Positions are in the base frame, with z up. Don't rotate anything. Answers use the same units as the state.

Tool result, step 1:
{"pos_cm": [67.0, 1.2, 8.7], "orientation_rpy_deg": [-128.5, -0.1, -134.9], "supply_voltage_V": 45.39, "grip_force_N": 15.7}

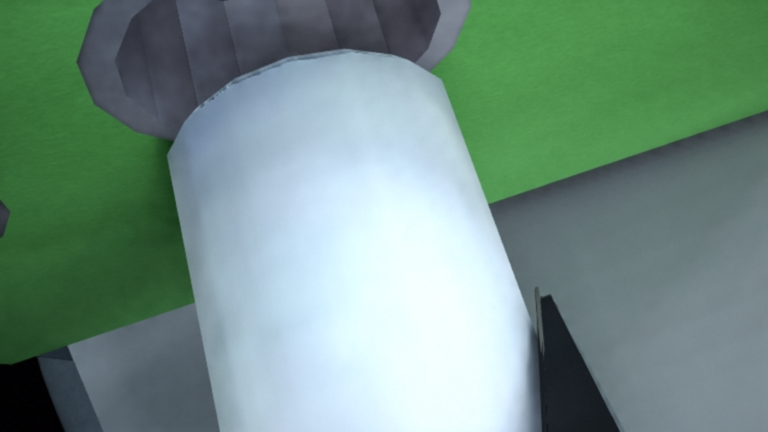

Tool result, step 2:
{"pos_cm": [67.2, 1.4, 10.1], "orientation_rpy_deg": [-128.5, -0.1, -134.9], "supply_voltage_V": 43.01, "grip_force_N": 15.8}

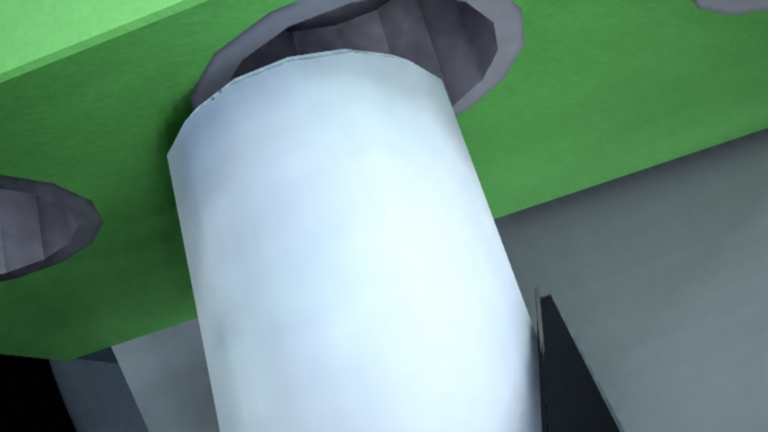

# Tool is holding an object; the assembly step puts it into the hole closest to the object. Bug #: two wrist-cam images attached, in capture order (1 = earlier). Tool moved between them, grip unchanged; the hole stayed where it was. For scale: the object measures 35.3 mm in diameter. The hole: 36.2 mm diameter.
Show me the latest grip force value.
15.8 N
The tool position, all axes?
[67.2, 1.4, 10.1]
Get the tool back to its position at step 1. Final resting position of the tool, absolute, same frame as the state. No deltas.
[67.0, 1.2, 8.7]
